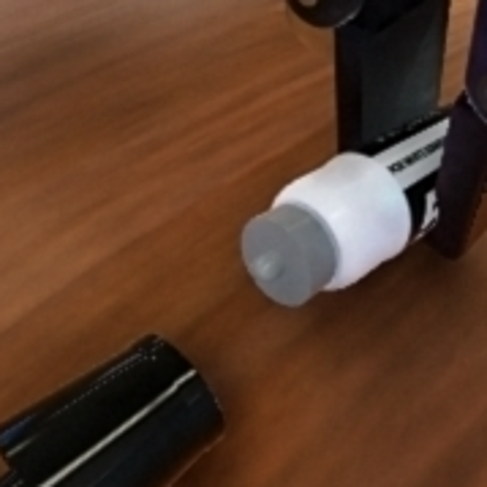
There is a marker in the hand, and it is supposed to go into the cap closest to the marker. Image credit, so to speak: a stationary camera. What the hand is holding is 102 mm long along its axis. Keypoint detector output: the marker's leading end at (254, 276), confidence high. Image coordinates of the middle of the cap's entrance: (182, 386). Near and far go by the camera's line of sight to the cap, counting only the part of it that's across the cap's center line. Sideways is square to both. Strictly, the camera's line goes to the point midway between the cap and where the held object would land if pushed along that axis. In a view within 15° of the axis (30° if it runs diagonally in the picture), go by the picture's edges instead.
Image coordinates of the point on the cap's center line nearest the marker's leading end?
(269, 318)
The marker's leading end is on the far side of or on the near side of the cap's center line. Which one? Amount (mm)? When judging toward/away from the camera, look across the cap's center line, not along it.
3.5 mm to the near side
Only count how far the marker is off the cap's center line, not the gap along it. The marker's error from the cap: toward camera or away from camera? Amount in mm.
Toward camera, 3.5 mm.
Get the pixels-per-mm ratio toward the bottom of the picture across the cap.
8.3
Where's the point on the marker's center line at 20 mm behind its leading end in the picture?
(350, 215)
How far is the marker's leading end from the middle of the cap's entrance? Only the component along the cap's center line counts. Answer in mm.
15.4 mm
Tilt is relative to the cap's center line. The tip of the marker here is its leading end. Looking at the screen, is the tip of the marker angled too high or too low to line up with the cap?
Too high
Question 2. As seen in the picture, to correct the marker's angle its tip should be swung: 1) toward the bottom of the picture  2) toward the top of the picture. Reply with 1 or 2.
1
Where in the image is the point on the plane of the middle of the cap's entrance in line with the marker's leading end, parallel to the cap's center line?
(161, 341)
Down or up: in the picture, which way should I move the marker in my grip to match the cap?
down
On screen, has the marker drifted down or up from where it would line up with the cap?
Up
